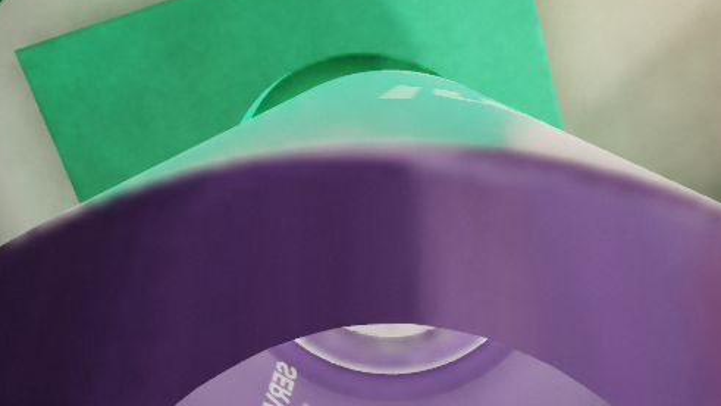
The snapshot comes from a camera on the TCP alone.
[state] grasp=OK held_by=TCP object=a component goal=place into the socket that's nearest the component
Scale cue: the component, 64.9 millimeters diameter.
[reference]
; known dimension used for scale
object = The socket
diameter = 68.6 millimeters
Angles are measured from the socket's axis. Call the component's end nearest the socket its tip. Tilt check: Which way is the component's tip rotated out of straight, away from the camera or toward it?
The tip is rotated 2.9° away from the camera.
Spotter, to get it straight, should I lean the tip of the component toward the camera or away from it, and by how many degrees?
Toward the camera, 2.9°
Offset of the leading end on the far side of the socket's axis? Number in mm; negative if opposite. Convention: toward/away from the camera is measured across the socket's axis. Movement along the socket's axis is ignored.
-0.5
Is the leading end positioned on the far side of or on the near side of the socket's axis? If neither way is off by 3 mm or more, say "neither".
neither
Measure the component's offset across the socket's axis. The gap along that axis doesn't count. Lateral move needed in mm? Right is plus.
-6.1 mm
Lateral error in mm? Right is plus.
6.1 mm
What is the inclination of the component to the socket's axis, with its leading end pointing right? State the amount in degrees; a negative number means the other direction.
+0.7
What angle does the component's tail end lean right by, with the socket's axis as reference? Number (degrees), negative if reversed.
-0.7
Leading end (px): (388, 231)
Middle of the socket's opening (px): (362, 194)
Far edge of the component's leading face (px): (384, 350)
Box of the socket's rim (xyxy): [224, 52, 502, 321]
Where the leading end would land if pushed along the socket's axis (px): (387, 193)
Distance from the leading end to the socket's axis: 6.2 mm
